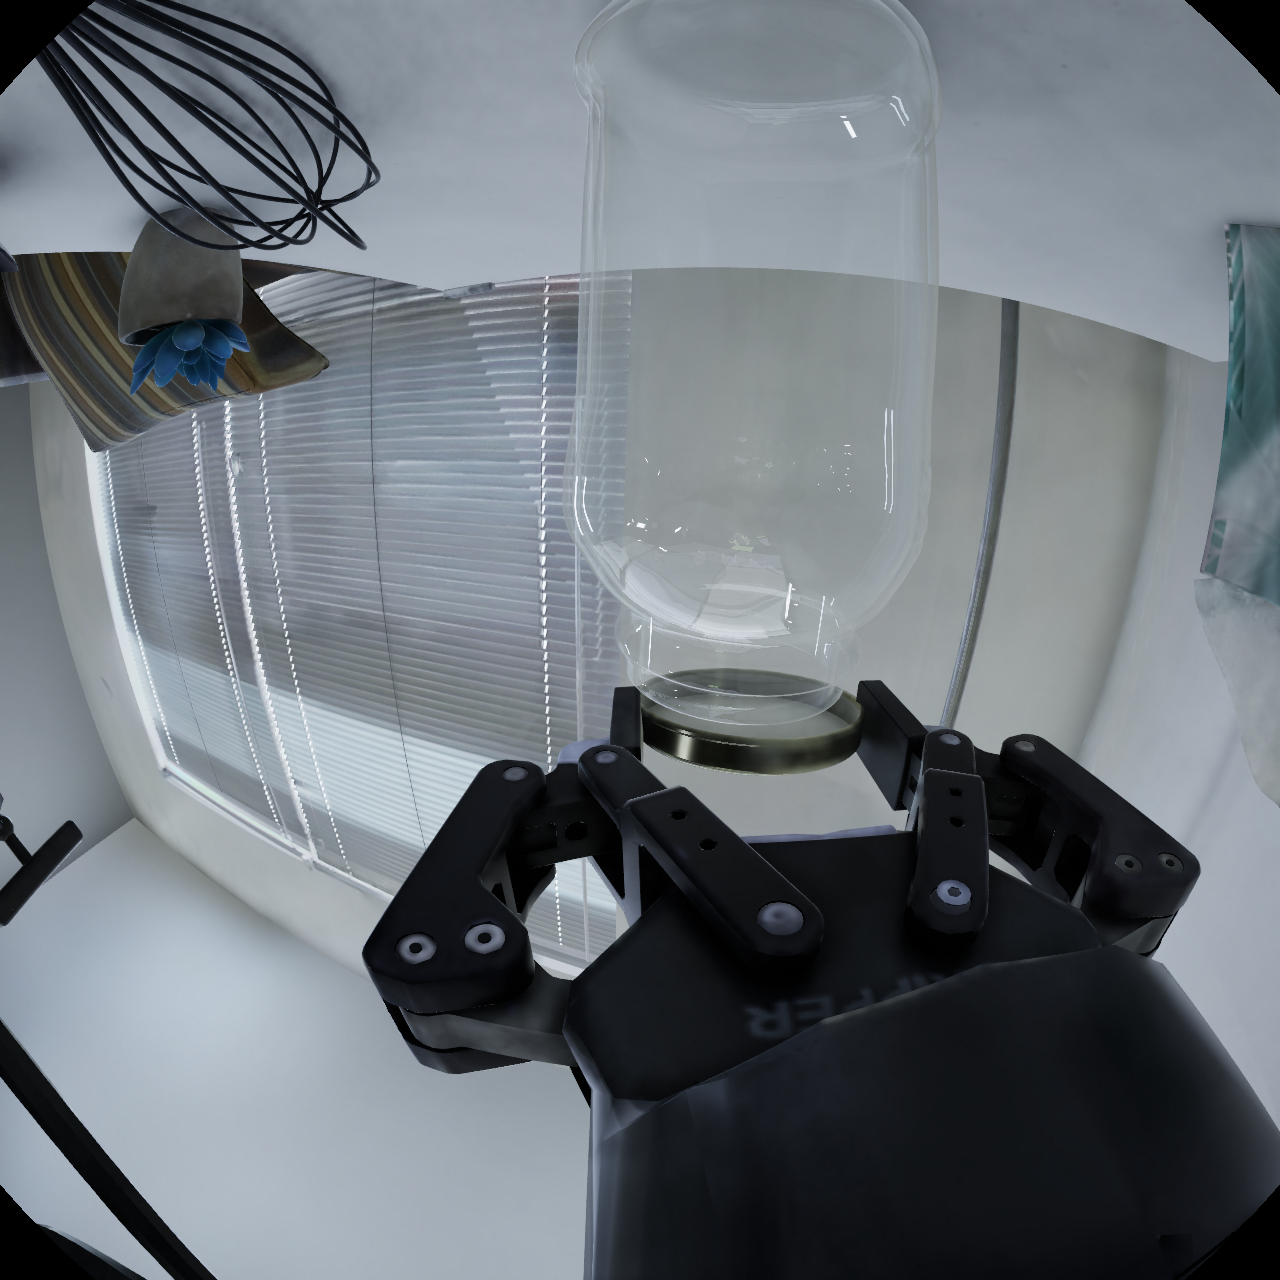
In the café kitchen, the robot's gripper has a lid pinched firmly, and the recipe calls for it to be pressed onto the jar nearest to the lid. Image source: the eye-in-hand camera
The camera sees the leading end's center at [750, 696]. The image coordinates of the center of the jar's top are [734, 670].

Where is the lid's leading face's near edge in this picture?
[745, 738]
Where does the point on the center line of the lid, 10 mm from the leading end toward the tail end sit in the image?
[747, 729]
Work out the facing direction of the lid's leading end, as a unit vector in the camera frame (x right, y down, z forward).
[0.03, -0.98, -0.21]
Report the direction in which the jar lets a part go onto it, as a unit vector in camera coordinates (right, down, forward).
[0.03, -0.92, -0.39]
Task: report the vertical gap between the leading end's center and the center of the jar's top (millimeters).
12.3
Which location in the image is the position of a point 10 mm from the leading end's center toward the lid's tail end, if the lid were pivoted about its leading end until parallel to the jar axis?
[746, 726]
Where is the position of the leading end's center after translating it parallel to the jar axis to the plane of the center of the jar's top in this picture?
[755, 657]
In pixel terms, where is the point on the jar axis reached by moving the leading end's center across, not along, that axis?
[730, 711]
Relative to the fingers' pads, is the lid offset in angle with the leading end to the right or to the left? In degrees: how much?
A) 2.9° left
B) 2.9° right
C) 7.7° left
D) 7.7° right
B
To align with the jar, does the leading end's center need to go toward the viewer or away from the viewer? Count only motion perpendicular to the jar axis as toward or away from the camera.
toward
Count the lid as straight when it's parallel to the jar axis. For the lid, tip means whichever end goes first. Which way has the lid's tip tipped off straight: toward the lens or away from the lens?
Away from the lens, by 10.5°.
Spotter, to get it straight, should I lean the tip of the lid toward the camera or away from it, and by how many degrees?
Toward the camera, 10.5°
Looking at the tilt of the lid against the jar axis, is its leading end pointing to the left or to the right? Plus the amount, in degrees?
2.5° left
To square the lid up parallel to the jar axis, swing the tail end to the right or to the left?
left
